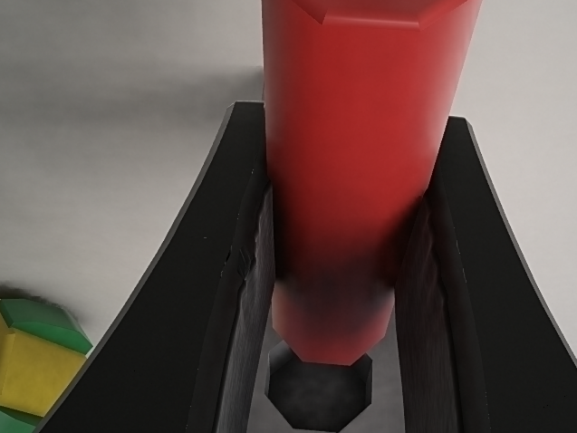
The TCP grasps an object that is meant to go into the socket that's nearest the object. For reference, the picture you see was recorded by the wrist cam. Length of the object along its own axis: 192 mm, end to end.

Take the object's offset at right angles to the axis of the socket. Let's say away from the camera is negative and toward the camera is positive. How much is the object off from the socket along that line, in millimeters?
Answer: -3.0 mm
